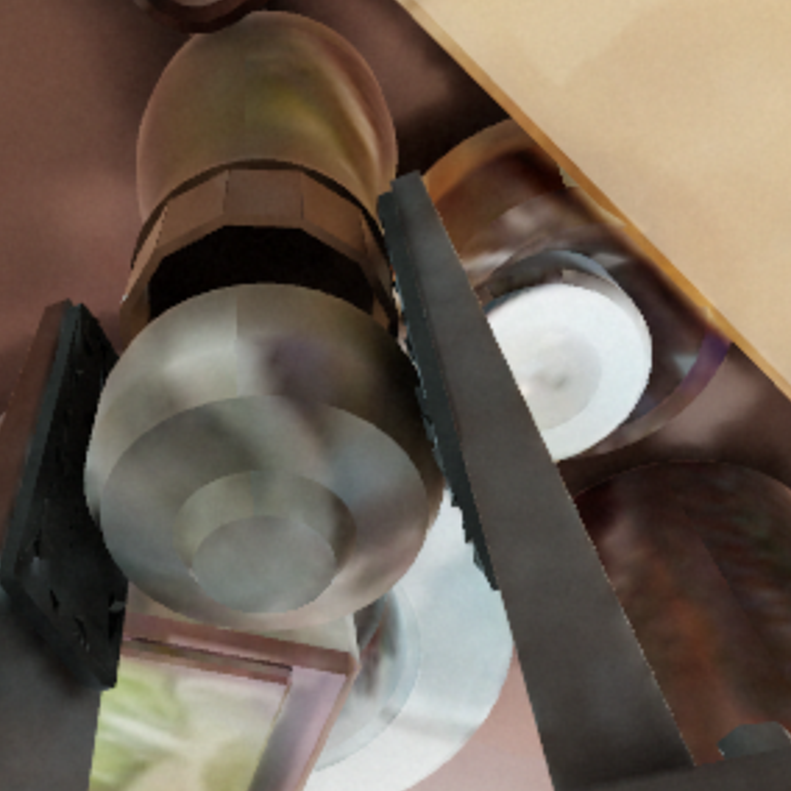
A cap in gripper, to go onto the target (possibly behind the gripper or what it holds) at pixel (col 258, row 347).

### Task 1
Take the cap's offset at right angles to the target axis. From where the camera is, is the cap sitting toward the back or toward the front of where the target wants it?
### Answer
back
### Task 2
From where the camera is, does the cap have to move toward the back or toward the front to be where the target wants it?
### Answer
front
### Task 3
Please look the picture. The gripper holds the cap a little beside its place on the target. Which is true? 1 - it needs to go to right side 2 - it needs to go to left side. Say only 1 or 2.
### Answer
2
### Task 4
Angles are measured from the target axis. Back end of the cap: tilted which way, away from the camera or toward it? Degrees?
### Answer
Away from the camera, 6°
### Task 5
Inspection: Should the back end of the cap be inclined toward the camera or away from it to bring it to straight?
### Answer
The back end should be inclined 6° toward the camera.
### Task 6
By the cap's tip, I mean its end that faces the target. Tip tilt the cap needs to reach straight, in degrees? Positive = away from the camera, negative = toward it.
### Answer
+6°
